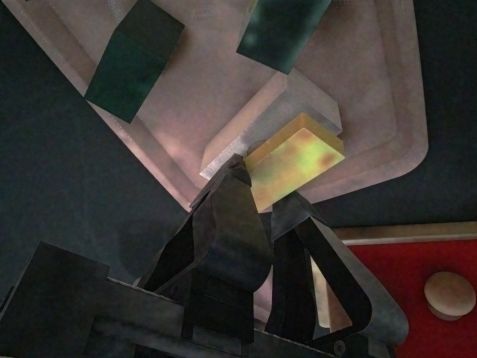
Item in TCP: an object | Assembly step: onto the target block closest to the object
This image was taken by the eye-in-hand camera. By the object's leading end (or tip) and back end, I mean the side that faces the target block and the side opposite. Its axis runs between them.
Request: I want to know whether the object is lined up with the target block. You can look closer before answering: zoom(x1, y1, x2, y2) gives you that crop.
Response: zoom(180, 100, 380, 300)
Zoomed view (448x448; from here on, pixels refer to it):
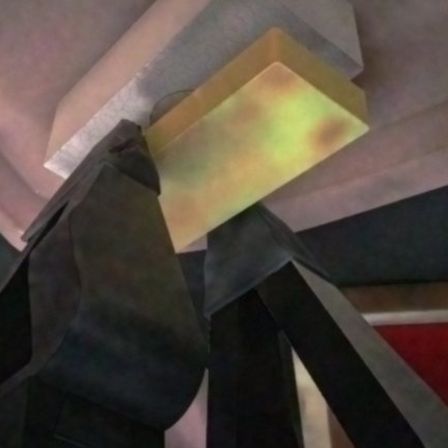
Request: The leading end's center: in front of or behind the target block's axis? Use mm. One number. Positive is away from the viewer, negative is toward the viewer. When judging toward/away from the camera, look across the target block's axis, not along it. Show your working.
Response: Leading end at (187,159), target block at (191,126)
Gap along the axis ≈ 10.9 mm
Pushed straight on, it lands at (189,125)
Its miss has a component of 1.1 px toward the viewer
Scale that way ≈ 3.36 px/mm
Offset = 1.1 / 3.36 = 0.3 mm
Answer: -0.3
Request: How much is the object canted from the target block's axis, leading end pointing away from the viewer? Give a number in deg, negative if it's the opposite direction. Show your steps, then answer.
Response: If it were straight, the object would be seen about 44° from end-on
It's seen about 49° from end-on
Its back end leans 49 - 44 = 5° away from the viewer, so its leading end points toward the viewer
Answer: -5
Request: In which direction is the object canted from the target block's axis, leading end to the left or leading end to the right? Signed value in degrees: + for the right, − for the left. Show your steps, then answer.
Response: Leading end at (187,159)
10 mm back along its center line: (185,195)
If it were straight, that would be at (185,193)
The difference has a component of 0.3 px to the right
At about 4.91 px/mm, that's 0.3 / 4.91 = 0.1 mm
Its back end leans asin(0.1 / 10) = 1° that way, so its leading end points to the left
Answer: -1
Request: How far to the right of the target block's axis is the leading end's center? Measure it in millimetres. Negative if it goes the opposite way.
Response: -0.3
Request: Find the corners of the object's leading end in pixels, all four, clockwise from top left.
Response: (44,212), (275,24), (367,92), (125,254)
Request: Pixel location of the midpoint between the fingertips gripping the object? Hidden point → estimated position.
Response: (180,165)
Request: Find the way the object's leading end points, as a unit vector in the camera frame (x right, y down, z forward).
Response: [0.09, -0.76, 0.64]
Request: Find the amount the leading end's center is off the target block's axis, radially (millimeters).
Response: 0.5
